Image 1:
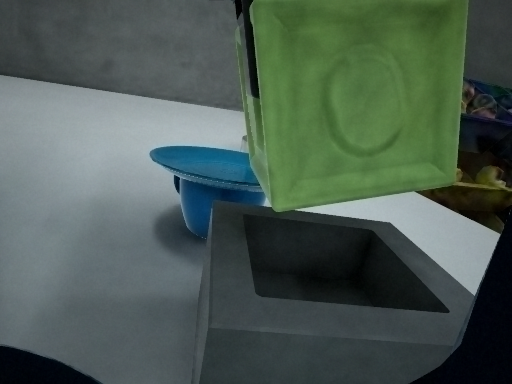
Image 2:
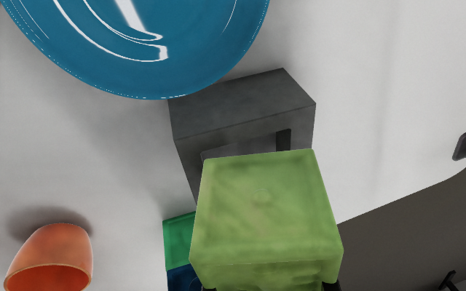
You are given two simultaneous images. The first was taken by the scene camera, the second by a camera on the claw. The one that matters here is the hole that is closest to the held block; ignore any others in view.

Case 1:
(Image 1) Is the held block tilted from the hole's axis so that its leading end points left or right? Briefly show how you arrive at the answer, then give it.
Leading end at [335, 176]
50 mm back along its center line: [329, 20]
If it were straight, that would be at [374, 22]
The difference has a component of 43.0 px left
At about 3.29 px/mm, that's 43.0 / 3.29 = 13.1 mm
Its rear end leans asin(13.1 / 50) = 15° that way, so its leading end points right
So: Right
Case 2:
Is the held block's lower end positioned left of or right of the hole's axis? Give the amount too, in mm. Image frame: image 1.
Left, 4.5 mm
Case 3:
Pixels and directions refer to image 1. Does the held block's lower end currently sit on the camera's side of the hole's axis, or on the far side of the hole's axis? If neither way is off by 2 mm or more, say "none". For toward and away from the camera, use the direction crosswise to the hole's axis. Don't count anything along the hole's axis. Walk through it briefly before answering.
Image 1: leading end at [335, 176], hole at [328, 254]
Image 2: leading end at [261, 187], hole at [249, 171]
Let g be the gap along the axis, d the offset away from image 1's camera, and s the offset to the right in image 1
s ≈ -4.5 mm
In image 1 it looks 26.9 mm out along the axis: 0.91 g + 0.41 d + 0.01 s = 26.9
In image 2 it looks 10.6 mm out along the axis: 0.75 g - 0.55 d + 0.36 s = 10.6
Solving: g = 24.5 mm, d = 11.2 mm
So: Far side
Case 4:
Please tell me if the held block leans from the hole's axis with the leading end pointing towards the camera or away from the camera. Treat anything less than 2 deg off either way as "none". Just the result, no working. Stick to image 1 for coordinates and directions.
Away
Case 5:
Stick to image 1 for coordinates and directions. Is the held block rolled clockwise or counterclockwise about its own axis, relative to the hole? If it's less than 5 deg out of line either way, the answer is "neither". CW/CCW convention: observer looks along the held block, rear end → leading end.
neither
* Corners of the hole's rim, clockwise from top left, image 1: [241, 213], [371, 229], [454, 314], [255, 296]
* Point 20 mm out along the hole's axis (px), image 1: [343, 199]
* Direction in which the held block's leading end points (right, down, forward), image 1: [0.10, 0.95, 0.31]
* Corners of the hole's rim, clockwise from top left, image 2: [199, 151], [291, 127], [289, 186], [215, 208]
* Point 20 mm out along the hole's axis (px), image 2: [259, 194]
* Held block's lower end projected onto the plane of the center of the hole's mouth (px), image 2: [248, 158]
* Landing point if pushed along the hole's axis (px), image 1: [319, 238]
